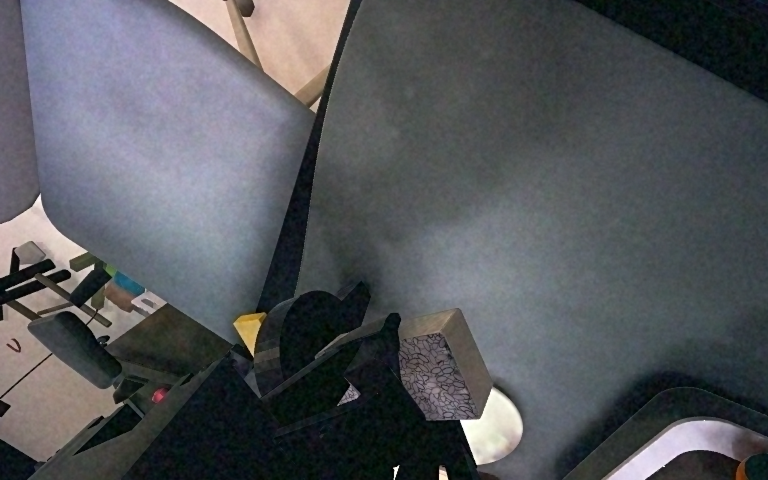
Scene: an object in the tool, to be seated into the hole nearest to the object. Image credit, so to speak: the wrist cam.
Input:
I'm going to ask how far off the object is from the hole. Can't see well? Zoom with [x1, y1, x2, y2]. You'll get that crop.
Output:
[220, 170, 530, 480]
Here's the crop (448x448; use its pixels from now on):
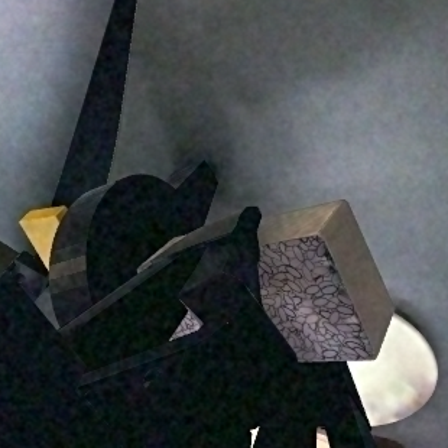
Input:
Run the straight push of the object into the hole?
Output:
No. Swing the object's tail end 3 degrees up in the image and 7 degrees farther from the camera, pivoting on its leading end. Twist it 14 degrees counterclockwise, as seen from its tail end. Move the object 13 mm up in the image and 4 mm farther from the camera. Then push it straight in.
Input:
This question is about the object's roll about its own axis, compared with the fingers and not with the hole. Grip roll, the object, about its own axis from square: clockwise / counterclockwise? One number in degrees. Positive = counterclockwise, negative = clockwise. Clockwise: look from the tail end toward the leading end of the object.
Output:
-14
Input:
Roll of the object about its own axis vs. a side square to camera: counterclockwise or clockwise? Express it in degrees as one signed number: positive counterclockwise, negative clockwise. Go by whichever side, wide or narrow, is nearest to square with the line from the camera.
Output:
29
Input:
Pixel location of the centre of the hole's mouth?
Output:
[159, 263]
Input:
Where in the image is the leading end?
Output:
[175, 298]
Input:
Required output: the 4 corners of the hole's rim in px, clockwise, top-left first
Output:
[145, 206], [195, 278], [174, 323], [117, 246]
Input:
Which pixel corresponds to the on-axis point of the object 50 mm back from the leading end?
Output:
[291, 283]
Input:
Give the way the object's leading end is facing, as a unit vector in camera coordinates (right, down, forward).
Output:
[-0.77, 0.31, 0.56]
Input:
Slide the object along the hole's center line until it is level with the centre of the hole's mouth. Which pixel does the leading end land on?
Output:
[158, 302]
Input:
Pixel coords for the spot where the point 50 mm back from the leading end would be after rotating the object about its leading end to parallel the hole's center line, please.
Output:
[299, 272]
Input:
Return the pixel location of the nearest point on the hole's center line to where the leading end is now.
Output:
[176, 259]
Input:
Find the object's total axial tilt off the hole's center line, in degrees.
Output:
8 degrees
